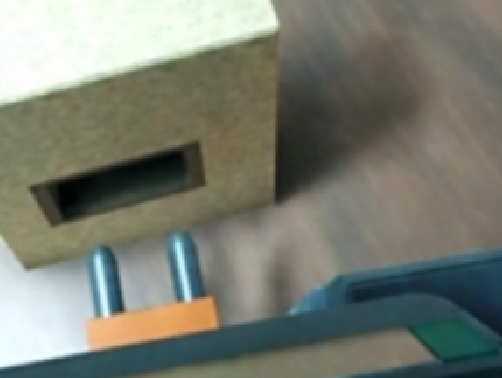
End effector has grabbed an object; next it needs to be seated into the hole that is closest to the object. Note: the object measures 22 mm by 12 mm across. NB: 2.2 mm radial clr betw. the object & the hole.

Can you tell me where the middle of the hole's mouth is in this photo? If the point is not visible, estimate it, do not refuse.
(121, 185)
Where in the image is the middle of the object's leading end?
(139, 240)
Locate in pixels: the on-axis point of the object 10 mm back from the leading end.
(148, 293)
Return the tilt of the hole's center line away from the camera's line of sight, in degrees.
64
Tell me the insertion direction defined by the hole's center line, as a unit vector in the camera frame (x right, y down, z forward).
[-0.25, -0.86, 0.44]
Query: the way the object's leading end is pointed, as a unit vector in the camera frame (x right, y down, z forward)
[-0.18, -0.91, 0.38]
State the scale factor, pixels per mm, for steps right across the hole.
5.2
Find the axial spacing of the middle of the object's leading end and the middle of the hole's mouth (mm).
14.1
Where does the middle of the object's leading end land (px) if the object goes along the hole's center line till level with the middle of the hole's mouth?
(122, 172)
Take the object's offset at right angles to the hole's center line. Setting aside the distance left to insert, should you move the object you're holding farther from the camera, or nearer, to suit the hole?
Farther
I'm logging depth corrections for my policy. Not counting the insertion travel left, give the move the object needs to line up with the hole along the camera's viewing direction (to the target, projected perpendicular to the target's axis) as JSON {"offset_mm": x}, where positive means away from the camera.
{"offset_mm": 5.5}
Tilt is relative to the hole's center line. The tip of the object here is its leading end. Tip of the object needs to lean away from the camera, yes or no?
Yes
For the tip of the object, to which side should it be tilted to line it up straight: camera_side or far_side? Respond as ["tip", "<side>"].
["tip", "far_side"]
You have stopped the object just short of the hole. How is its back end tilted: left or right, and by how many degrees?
Left, 4°
